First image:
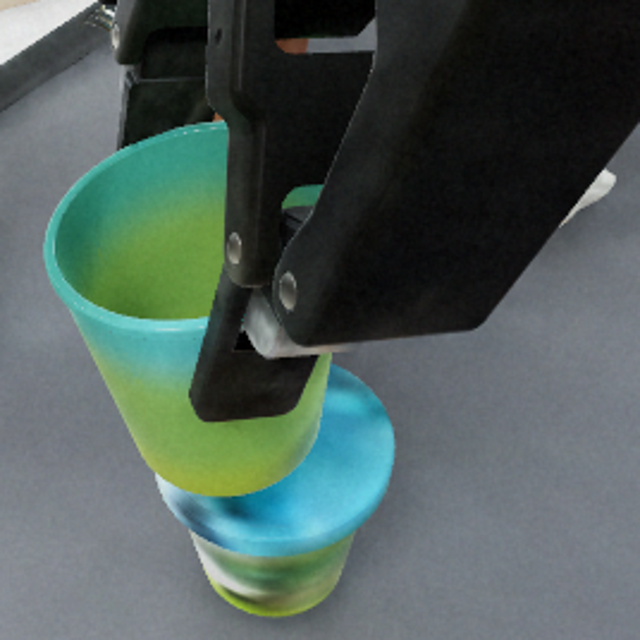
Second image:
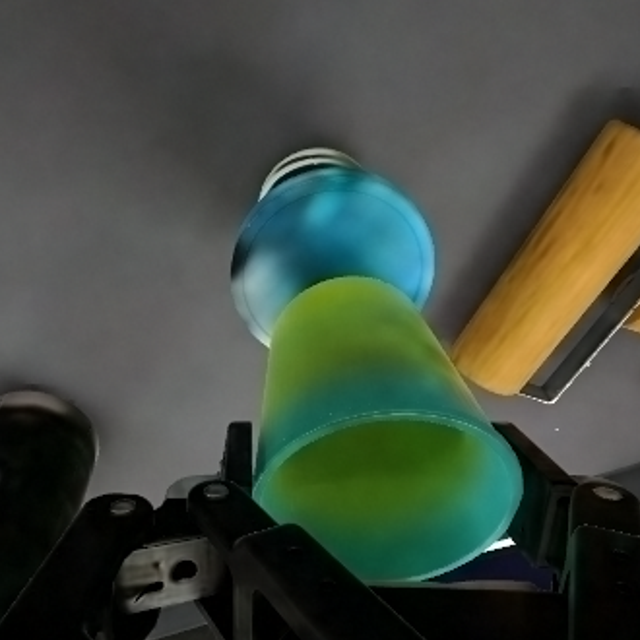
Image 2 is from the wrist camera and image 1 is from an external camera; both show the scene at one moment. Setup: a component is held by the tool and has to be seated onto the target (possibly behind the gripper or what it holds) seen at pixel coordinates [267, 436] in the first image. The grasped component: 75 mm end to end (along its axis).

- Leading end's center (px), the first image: [225, 423]
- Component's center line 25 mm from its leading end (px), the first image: [216, 367]
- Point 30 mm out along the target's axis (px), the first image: [266, 372]
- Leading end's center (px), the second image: [345, 341]
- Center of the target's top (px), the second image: [331, 280]
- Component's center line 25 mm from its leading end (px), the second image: [354, 386]
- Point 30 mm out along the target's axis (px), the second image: [341, 323]
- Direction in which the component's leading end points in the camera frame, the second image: [0.02, -0.64, 0.77]
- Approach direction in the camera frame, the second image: [0.02, -0.61, 0.79]
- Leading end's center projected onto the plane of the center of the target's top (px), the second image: [339, 315]
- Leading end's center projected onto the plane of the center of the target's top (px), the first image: [228, 459]

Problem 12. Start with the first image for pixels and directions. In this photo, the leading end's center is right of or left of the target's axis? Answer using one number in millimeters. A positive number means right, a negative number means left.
-12

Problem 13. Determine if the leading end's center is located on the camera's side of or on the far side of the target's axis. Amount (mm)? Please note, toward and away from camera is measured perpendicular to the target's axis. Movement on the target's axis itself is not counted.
8 mm to the camera's side

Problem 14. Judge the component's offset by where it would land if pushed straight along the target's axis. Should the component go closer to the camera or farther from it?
Farther

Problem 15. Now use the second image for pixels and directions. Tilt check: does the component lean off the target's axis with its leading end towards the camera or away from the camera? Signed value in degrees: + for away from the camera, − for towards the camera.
-2

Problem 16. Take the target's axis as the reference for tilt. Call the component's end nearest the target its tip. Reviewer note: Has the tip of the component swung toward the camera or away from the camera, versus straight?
The tip has swung 2° toward the camera.
